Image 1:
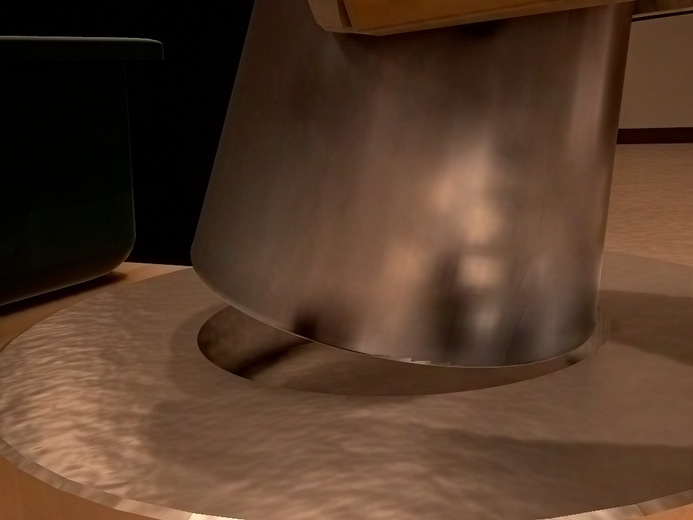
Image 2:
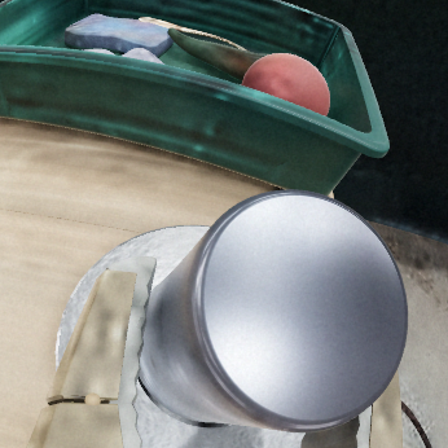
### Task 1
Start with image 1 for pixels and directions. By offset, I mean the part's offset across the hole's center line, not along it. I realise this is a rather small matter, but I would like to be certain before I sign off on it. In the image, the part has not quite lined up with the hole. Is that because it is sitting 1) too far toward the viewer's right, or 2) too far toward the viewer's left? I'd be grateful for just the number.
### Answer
2

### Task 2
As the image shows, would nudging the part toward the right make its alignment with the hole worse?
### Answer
No

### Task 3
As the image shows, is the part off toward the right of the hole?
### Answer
No

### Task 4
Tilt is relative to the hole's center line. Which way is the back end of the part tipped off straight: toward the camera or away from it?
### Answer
The back end is tipped toward the camera.

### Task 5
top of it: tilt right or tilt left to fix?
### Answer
left

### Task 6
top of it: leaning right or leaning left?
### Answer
right
